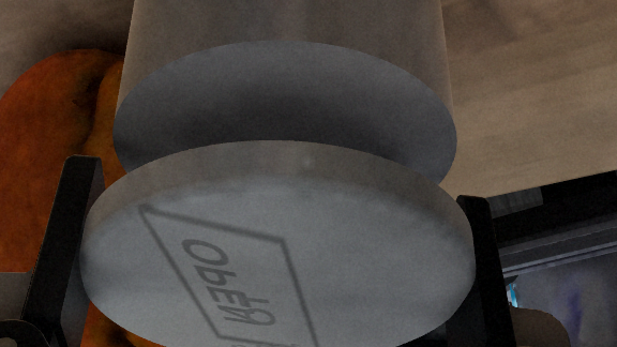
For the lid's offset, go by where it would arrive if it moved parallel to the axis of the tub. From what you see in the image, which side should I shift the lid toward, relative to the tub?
The right

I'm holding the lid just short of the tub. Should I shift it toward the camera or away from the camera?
I should shift it toward the camera.

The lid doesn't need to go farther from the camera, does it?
No, it doesn't.

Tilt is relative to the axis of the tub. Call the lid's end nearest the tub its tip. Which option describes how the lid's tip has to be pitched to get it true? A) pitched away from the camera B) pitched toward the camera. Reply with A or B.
B

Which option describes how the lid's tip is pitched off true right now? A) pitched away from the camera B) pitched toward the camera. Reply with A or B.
A

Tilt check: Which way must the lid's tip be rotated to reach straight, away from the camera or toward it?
The tip must be rotated 4° toward the camera.
